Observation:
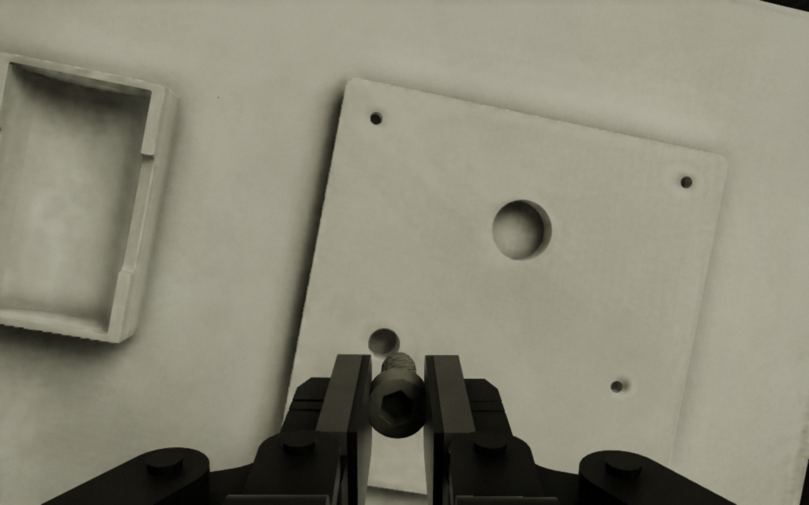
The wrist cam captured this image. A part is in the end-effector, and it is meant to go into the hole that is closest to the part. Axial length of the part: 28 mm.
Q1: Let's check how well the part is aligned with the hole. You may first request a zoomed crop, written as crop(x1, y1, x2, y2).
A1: crop(340, 290, 470, 420)
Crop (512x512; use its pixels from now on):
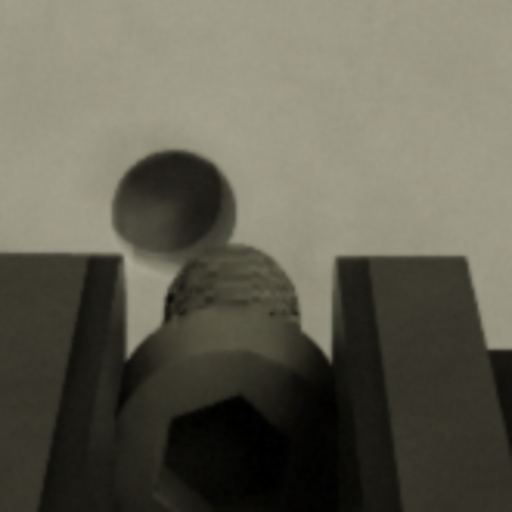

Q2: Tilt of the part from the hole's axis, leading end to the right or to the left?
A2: right

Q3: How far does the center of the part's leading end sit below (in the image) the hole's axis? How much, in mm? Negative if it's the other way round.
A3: 0

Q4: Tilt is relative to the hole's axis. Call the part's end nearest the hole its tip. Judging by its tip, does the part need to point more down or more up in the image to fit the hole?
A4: down

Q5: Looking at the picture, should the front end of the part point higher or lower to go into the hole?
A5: lower

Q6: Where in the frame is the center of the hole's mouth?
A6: (173, 214)

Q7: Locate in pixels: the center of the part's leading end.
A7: (232, 310)

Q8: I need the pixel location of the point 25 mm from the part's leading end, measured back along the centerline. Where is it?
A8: (227, 451)

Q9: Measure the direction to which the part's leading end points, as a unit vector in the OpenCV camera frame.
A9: [0.00, -0.13, 0.99]

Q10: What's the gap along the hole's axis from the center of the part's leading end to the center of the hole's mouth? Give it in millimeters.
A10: Hard to tell from nearly end-on: about 15 to 37 mm. A look from the side would help.

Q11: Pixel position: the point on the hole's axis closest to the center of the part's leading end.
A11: (221, 305)

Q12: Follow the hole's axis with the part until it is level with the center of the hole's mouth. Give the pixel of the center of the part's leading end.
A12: (182, 218)

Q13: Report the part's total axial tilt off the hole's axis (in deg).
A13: 8°
